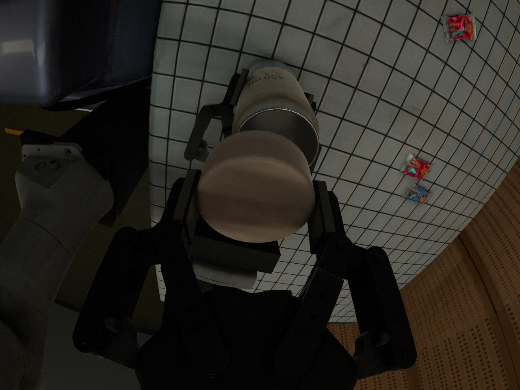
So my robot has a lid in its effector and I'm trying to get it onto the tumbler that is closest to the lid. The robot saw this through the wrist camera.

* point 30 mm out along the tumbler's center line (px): (279, 174)
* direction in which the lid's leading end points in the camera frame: [0.02, -0.66, 0.75]
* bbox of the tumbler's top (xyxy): [233, 107, 319, 182]
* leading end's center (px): (256, 177)
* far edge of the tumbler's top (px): (277, 182)
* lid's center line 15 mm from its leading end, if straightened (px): (256, 193)
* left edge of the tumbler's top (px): (233, 149)
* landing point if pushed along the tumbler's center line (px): (257, 158)

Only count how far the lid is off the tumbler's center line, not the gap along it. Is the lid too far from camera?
Yes

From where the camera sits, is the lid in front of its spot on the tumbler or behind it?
behind
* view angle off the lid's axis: 37.7 deg
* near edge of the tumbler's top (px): (276, 106)
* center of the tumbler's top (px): (277, 147)
